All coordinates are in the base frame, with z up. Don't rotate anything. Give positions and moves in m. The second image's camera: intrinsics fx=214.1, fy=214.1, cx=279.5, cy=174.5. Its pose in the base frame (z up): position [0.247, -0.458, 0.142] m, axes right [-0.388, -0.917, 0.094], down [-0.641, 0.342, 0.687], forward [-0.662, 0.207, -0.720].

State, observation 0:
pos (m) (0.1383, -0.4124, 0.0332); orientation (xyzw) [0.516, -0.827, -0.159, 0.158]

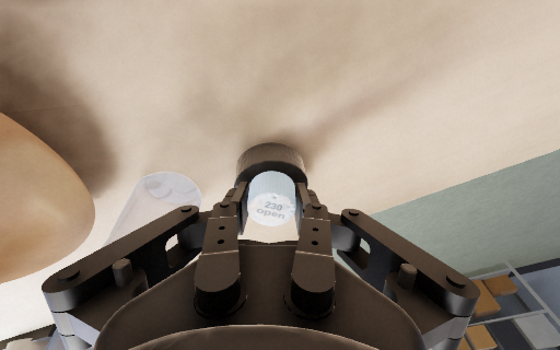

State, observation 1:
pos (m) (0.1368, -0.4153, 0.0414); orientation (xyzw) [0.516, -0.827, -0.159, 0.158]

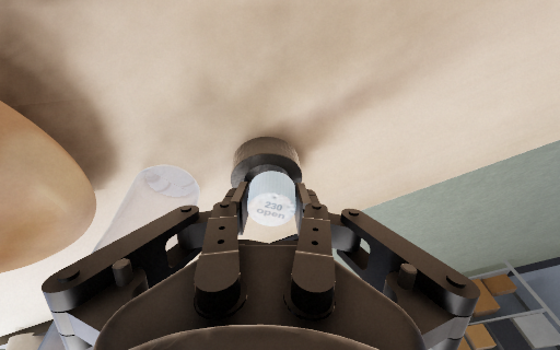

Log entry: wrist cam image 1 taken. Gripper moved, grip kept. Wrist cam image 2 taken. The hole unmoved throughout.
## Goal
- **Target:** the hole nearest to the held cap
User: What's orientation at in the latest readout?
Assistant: [0.516, -0.827, -0.159, 0.158]
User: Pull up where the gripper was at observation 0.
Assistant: (0.1383, -0.4124, 0.0332)
